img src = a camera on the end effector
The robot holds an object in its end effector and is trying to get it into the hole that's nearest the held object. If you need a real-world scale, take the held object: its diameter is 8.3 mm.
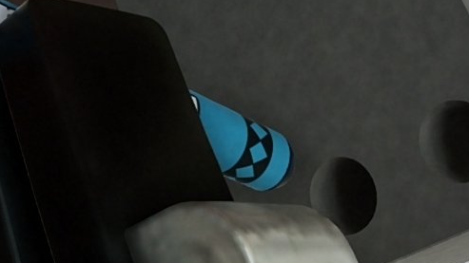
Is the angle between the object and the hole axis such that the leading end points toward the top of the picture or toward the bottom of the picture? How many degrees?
down, 15.9°
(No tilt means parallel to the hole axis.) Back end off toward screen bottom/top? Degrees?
Toward screen top, 15.9°
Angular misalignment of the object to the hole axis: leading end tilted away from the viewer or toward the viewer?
toward
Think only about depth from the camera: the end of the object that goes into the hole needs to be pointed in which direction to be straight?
Away from the camera
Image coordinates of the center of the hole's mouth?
[342, 195]
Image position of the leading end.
[280, 167]
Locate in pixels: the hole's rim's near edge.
[377, 195]
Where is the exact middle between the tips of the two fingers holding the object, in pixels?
[44, 50]
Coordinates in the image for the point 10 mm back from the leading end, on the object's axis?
[232, 145]
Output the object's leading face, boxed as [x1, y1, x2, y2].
[261, 142, 300, 192]
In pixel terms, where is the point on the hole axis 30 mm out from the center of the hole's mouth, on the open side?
[226, 198]
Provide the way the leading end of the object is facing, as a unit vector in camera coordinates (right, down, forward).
[0.71, 0.43, 0.55]
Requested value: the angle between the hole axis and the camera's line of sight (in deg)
29.4°
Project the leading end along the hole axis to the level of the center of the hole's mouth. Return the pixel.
[343, 168]
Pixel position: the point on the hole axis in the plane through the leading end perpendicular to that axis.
[278, 197]
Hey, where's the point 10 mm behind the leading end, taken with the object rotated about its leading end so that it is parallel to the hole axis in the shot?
[238, 166]
